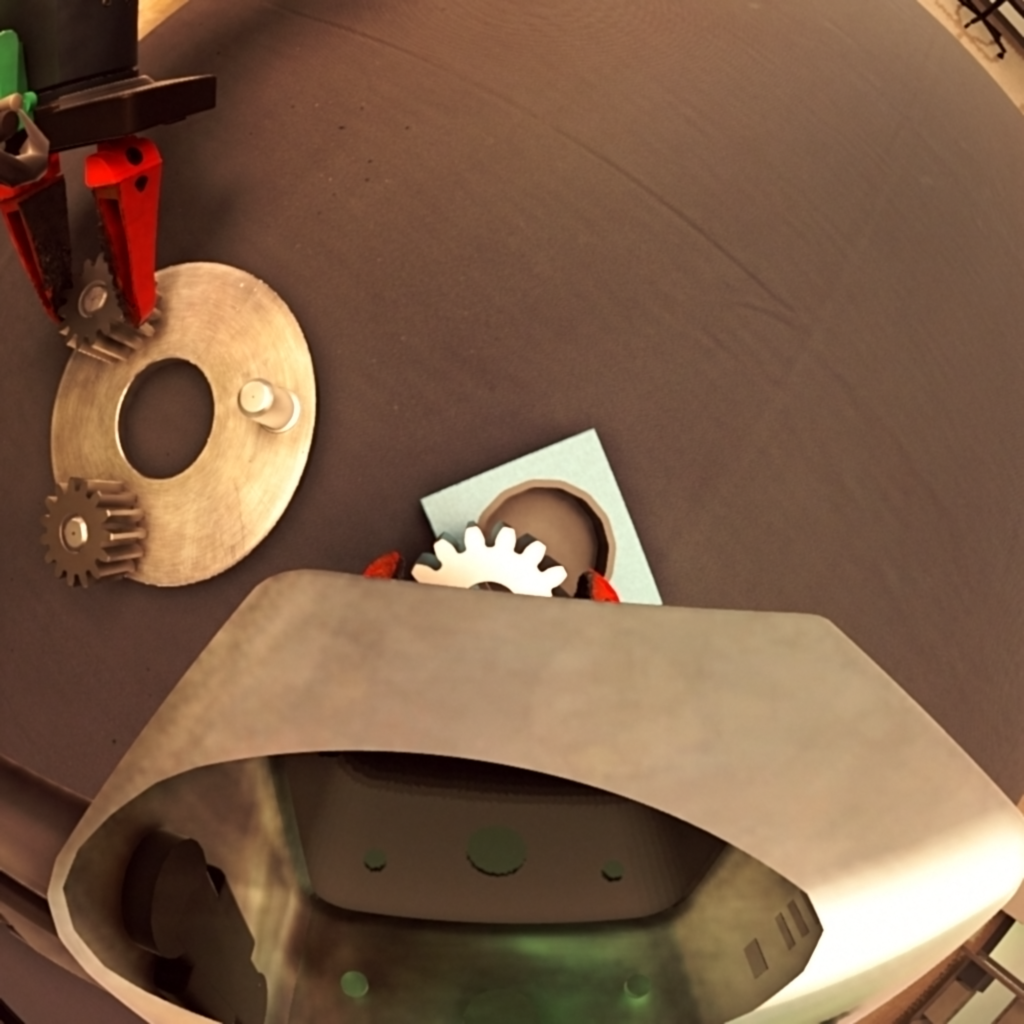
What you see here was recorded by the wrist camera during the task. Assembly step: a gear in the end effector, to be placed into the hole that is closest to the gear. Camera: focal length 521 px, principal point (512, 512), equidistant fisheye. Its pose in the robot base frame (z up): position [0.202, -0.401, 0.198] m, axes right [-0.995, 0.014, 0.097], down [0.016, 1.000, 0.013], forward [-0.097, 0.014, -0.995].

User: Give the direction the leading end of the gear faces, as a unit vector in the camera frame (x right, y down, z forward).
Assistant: [-0.09, -0.03, 1.00]

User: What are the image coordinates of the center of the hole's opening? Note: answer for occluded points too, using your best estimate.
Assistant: (544, 553)

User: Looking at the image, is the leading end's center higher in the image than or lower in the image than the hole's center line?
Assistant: Lower

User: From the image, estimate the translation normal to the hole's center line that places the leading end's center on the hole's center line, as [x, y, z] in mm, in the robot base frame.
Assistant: [-21.6, -8.8, 0.0]

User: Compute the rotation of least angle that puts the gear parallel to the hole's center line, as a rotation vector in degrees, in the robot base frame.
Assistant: [1, -1, 0]

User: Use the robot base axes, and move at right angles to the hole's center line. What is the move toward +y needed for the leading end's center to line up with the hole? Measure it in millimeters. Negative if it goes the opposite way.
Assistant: -8.8

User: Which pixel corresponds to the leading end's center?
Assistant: (484, 593)

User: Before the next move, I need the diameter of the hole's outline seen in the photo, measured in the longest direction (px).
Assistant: 132 px

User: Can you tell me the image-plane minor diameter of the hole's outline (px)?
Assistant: 129 px

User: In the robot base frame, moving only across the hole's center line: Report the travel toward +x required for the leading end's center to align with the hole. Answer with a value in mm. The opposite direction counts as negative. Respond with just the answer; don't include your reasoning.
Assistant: -21.6

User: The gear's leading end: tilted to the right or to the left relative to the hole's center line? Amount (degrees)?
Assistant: Right, 1°

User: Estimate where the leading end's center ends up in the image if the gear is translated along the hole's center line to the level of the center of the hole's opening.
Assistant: (481, 580)

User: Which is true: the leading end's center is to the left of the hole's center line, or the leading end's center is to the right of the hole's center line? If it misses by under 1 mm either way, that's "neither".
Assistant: Left

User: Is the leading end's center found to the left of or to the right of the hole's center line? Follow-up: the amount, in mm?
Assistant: Left, 21.4 mm
